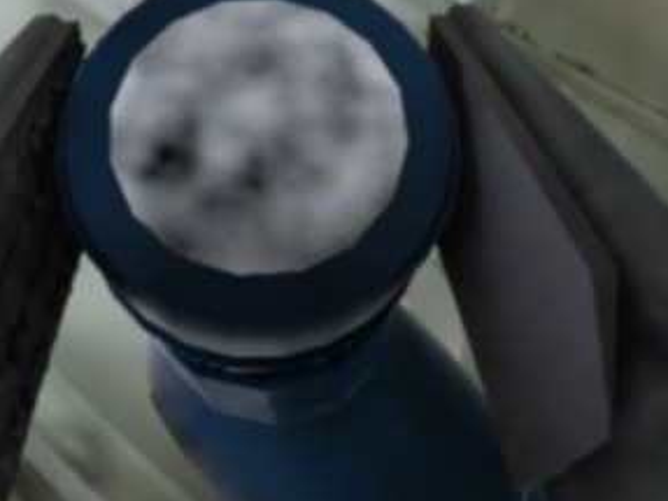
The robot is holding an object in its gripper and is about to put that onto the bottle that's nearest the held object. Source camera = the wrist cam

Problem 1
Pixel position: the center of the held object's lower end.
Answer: [258, 203]

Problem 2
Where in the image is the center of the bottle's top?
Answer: [264, 259]

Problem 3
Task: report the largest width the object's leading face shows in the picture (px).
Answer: 333 px

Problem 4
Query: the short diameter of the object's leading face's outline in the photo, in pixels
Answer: 317 px

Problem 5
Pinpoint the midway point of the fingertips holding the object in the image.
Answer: [257, 107]

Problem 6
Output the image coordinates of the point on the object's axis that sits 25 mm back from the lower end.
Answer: [258, 126]

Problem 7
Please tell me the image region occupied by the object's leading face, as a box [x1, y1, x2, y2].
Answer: [91, 55, 424, 371]

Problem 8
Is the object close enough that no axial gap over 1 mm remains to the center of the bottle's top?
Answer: no

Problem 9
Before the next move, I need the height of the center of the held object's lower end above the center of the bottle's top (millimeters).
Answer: 10 mm

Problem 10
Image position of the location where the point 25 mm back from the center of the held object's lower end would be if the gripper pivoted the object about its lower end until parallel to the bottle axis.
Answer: [232, 77]

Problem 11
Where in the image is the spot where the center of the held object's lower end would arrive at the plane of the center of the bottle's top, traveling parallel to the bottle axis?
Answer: [265, 238]

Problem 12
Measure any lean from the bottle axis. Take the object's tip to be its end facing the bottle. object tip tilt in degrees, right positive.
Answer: -3

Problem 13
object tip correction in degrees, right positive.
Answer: 3

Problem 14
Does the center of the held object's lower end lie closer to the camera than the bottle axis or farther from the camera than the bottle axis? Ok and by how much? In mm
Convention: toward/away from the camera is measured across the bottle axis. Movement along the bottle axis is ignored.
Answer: farther, 3 mm

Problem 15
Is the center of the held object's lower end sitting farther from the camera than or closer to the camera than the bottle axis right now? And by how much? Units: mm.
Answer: farther, 3 mm

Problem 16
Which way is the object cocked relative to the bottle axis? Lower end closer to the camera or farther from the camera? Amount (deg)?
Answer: farther, 14 deg

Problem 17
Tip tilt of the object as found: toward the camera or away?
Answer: As found, the tip is tilted 14° away from the camera.
